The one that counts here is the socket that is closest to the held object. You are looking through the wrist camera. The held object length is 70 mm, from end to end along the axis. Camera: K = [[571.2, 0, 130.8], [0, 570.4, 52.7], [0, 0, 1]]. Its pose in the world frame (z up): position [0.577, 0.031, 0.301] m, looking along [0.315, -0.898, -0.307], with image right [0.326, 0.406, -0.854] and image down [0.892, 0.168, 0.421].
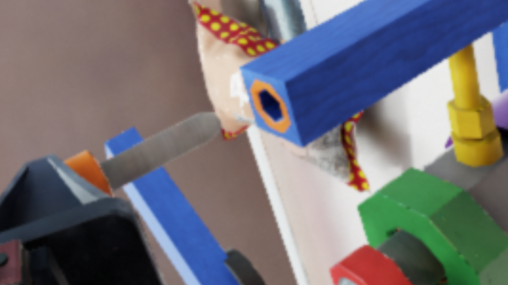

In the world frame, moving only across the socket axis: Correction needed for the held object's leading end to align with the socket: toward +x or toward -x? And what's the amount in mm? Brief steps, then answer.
Move toward the bottom of the picture ≈ 4.6 mm, along [0.86, 0.51, 0.00]
Move away from the viewer ≈ 2.4 mm, along [0.51, -0.86, 0.00]
x: 4.6 × 0.86 + 2.4 × 0.51 = 5.2 mm
Answer: +x, 5.2 mm

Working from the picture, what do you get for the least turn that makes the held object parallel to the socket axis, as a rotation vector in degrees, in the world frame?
[-3, 1, 0]

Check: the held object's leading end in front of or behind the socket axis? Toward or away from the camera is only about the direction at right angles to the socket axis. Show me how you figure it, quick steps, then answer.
Leading end at (217, 120), socket at (269, 106)
Gap along the axis ≈ 21.1 mm
Pushed straight in, it lands at (265, 93)
Its miss has a component of 3.1 px toward the viewer
Scale that way ≈ 1.32 px/mm
Offset = 3.1 / 1.32 = 2.3 mm
Answer: in front

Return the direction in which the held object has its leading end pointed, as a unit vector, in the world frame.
[0.01, 0.05, -1.00]

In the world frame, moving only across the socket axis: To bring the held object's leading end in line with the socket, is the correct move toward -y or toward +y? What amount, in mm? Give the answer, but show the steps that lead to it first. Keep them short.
Move toward the bottom of the picture ≈ 4.6 mm, along [0.86, 0.51, 0.00]
Move away from the viewer ≈ 2.4 mm, along [0.51, -0.86, 0.00]
y: 4.6 × 0.51 + 2.4 × -0.86 = 0.3 mm
Answer: +y, 0.3 mm

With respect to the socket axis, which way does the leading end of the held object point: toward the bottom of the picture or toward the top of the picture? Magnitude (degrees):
down, 2 degrees
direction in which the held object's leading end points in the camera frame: [0.88, -0.40, 0.27]
